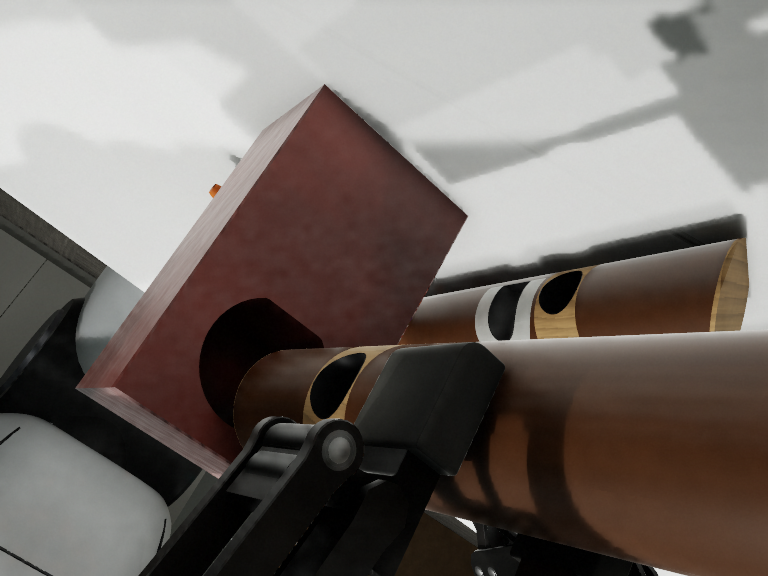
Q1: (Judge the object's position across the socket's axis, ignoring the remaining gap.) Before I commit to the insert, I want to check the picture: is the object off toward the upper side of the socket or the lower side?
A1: It's off toward the lower side in the picture.
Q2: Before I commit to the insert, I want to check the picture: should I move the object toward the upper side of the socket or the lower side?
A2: Move it toward the upper side in the picture.
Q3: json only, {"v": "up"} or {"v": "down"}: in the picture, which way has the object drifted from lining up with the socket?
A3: {"v": "down"}
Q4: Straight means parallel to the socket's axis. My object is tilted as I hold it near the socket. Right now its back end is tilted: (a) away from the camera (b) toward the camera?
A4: a
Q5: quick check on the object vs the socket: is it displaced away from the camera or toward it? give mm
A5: away from the camera, 4.6 mm
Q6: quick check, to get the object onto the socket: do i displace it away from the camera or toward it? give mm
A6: toward the camera, 4.6 mm
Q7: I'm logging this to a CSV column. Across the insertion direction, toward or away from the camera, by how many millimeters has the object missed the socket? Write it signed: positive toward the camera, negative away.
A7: -4.6
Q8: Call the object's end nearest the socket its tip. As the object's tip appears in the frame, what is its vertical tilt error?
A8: Tip tilted up
